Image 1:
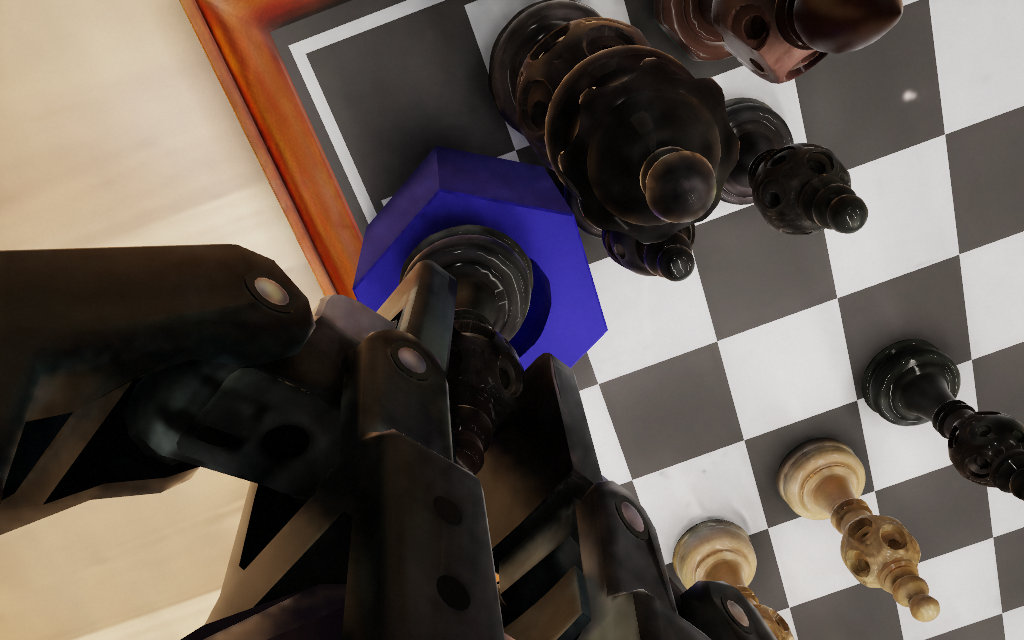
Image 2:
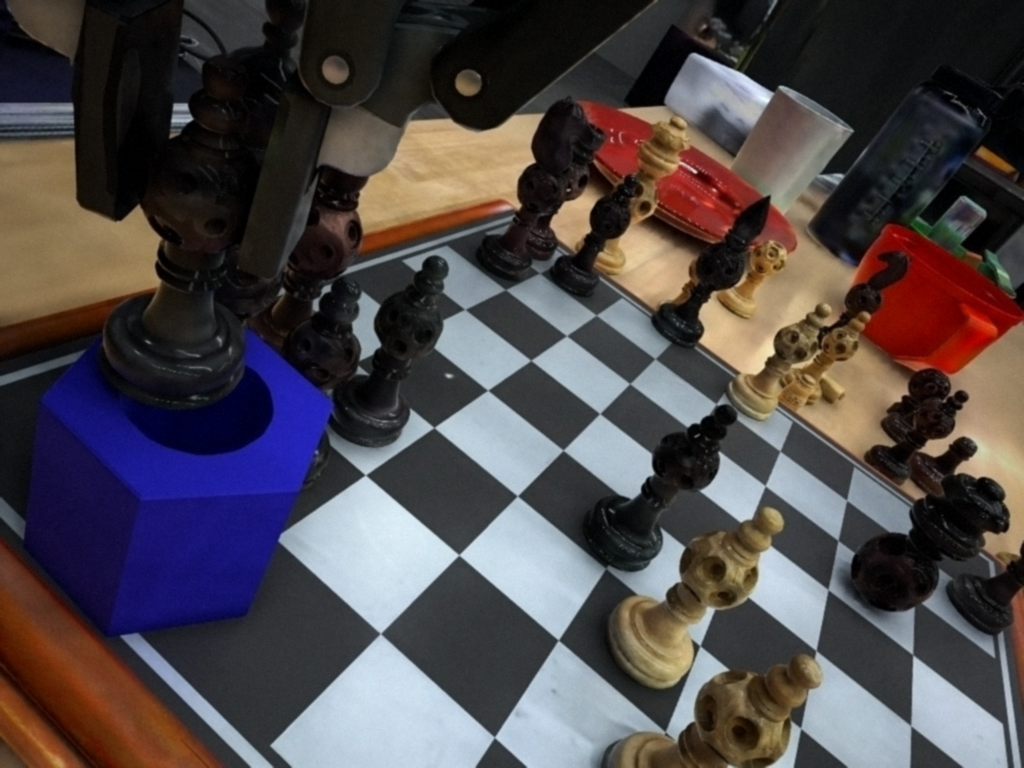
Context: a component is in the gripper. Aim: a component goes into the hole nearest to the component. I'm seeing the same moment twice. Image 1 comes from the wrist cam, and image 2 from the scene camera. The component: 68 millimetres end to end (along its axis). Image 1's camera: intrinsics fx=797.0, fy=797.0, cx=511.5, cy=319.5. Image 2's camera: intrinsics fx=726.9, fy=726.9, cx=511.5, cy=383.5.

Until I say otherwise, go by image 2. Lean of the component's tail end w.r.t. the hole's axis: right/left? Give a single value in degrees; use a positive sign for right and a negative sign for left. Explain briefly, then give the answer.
Leading end at [177, 362]
50 mm back along its center line: [210, 159]
If it were straight, that would be at [228, 158]
The difference has a component of 16.7 px left
At about 6.2 px/mm, that's 16.7 / 6.2 = 2.7 mm
Its tail end leans asin(2.7 / 50) = 3° that way, so its leading end points right
Answer: -3
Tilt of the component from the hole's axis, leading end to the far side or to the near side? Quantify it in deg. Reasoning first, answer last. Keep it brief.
If it were straight, the component would be seen about 49° from end-on
It's seen about 47° from end-on
Its tail end leans 49 - 47 = 2° to the near side, so its leading end points to the far side
Answer: far side, 2 degrees
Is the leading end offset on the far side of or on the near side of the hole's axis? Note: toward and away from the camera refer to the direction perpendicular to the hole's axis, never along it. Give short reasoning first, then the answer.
Image 2: leading end at [177, 362], hole at [204, 400]
Image 1: leading end at [468, 287], hole at [484, 311]
Let g be the gap along the axis, d the offset away from image 2's camera, and s the offset to the right in image 2
s ≈ -7.1 mm
In image 2 it looks 6.6 mm out along the axis: 0.73 g + 0.68 d + 0.02 s = 6.6
In image 1 it looks -5.7 mm out along the axis: 0.39 g - 0.72 d + 0.57 s = -5.7
Solving: g = 4.7 mm, d = 4.9 mm
Answer: far side
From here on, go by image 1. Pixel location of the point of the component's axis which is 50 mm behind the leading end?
[463, 400]
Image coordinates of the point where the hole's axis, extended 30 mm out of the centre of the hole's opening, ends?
[494, 369]
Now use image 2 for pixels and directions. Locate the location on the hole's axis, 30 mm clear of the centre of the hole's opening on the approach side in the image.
[234, 292]
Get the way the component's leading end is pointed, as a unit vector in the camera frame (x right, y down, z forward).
[-0.39, 0.70, 0.60]
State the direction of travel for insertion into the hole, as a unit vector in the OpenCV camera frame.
[-0.43, 0.72, 0.54]
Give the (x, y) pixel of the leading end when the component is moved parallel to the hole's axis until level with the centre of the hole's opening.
[173, 378]
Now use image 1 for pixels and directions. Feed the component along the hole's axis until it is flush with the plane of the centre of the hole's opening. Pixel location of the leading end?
[467, 280]
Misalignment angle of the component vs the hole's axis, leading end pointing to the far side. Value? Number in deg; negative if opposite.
0
